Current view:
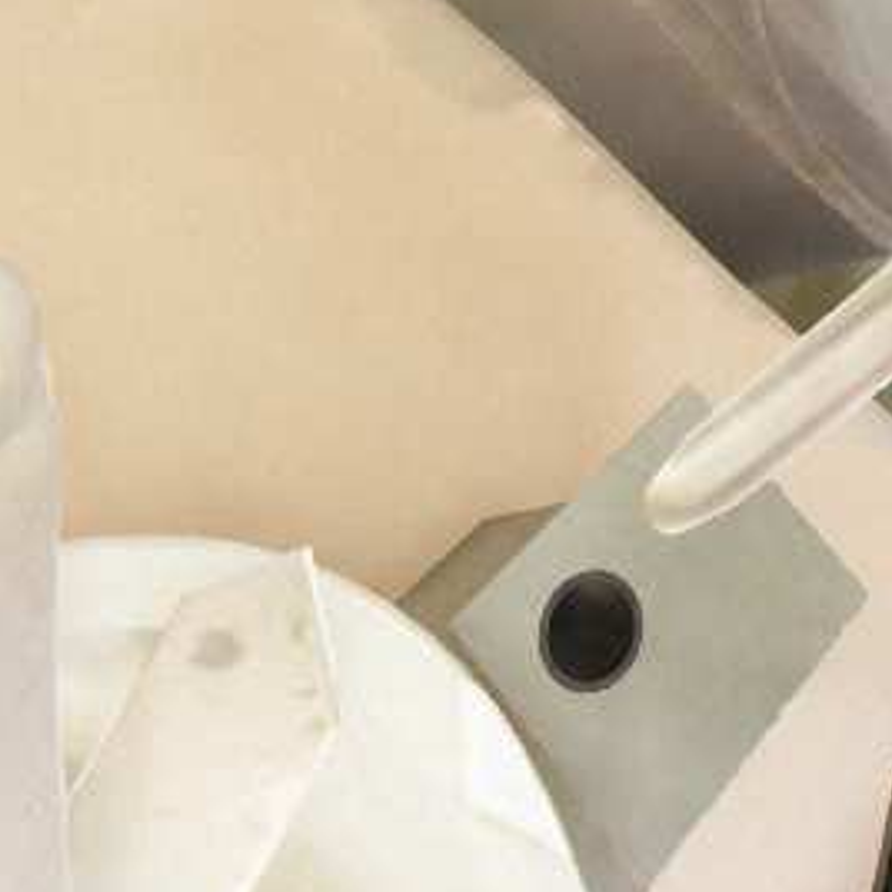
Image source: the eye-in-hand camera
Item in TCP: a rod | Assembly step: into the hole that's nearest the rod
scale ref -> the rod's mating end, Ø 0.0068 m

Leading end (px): [670, 502]
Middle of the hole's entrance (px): [591, 630]
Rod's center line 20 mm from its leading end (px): [785, 408]
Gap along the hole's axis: 31.9 mm
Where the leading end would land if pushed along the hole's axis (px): [544, 677]

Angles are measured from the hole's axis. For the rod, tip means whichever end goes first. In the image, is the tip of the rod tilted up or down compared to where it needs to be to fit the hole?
up

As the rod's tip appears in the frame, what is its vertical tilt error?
Tip tilted up

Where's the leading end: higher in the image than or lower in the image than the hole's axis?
Lower

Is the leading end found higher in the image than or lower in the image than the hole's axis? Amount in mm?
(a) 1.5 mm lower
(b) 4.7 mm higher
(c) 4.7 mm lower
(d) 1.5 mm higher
c
